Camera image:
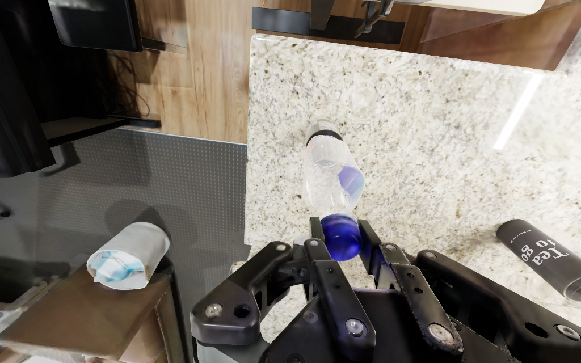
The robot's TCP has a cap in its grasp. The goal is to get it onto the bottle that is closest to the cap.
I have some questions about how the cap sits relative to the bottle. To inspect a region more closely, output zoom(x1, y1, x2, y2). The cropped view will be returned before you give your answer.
zoom(280, 160, 400, 280)
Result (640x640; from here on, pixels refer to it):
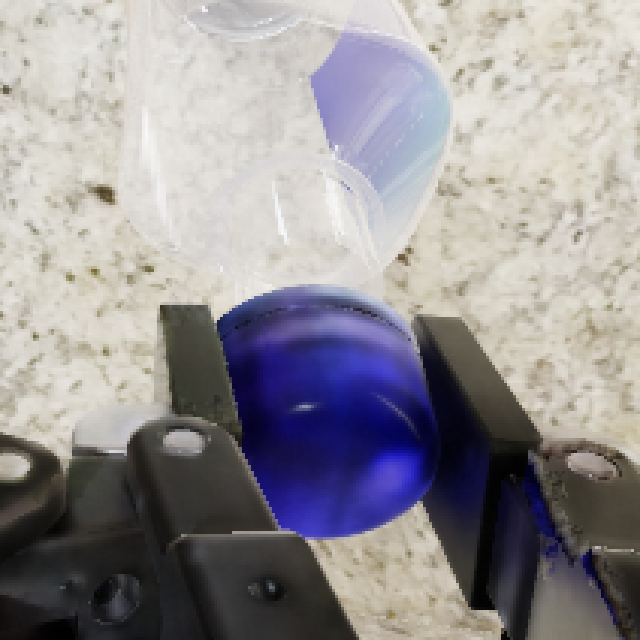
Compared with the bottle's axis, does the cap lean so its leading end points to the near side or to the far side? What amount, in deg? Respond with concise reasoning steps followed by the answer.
If it were straight, the cap would be seen about 38° from end-on
It's seen about 47° from end-on
Its tail end leans 47 - 38 = 9° to the far side, so its leading end points to the near side
=> 9° to the near side
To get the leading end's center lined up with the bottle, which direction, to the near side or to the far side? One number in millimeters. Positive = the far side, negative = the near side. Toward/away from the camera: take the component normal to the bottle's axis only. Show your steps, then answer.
Leading end at (305, 362), bottle at (309, 293)
Gap along the axis ≈ 34.1 mm
Pushed straight on, it lands at (281, 235)
Its miss has a component of 62.1 px to the near side
Scale that way ≈ 5.01 px/mm
Offset = 62.1 / 5.01 = 12.4 mm
=> 12.4
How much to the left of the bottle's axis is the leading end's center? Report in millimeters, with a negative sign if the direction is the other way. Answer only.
2.6
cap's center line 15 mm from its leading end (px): (321, 448)
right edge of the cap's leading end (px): (416, 346)
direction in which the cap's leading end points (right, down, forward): [0.04, -0.57, 0.82]
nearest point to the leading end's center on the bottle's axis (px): (337, 428)
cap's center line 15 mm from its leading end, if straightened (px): (319, 435)
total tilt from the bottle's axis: 9°
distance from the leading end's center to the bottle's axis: 12.7 mm
